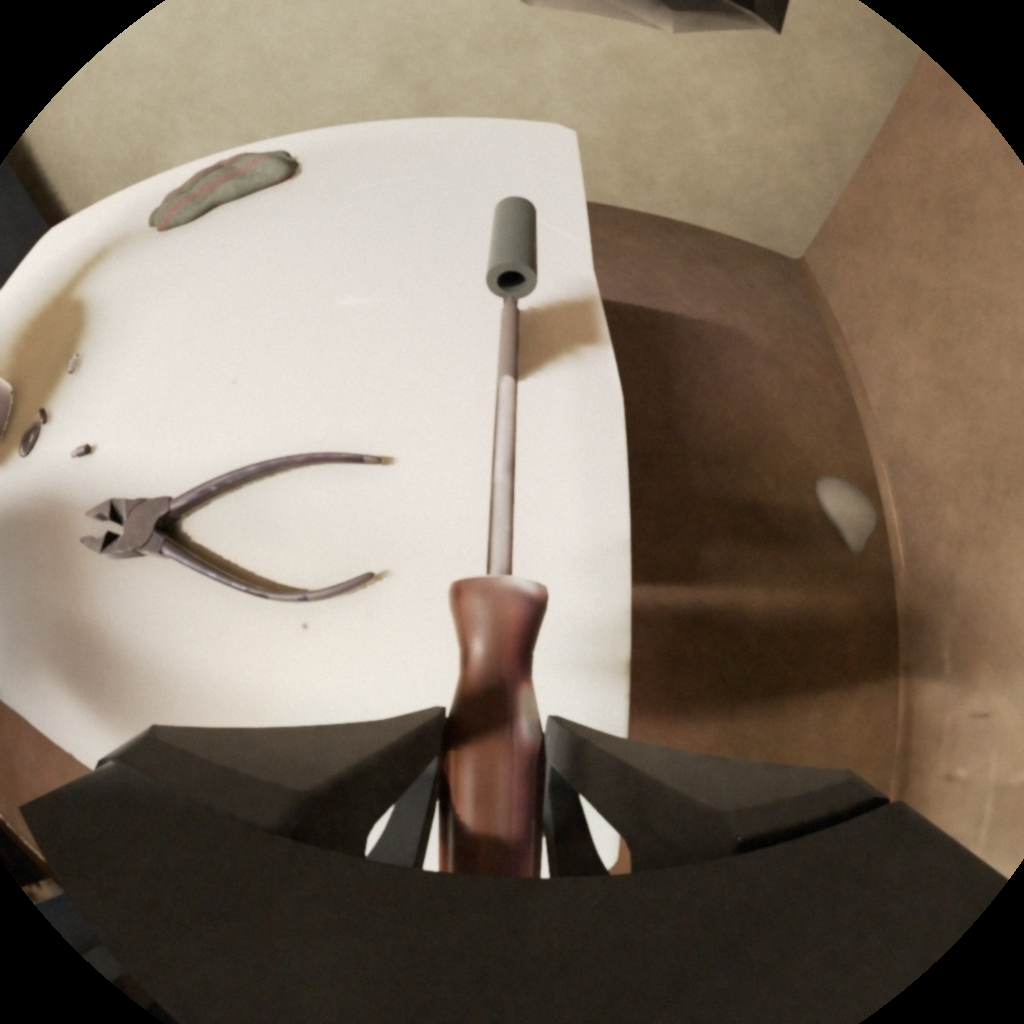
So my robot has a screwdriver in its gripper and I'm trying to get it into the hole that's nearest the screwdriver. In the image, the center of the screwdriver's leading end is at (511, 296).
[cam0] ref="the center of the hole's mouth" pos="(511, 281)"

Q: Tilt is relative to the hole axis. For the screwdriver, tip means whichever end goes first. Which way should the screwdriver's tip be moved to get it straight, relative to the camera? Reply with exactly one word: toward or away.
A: toward
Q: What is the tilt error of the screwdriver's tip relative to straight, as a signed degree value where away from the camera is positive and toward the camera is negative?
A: +2°
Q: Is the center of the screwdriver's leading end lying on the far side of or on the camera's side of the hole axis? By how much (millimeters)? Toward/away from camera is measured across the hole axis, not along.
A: 3.7 mm to the far side
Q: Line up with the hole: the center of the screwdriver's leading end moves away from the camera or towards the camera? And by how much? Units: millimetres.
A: 3.7 mm towards
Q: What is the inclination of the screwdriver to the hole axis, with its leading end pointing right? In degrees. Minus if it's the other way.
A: 0
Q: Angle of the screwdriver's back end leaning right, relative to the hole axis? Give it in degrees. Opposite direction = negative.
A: 0
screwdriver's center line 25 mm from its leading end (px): (508, 347)
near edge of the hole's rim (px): (512, 270)
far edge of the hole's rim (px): (511, 292)
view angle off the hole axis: 40°
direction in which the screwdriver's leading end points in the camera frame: [0.03, -0.93, 0.36]
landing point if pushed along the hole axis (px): (511, 289)
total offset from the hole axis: 3.7 mm
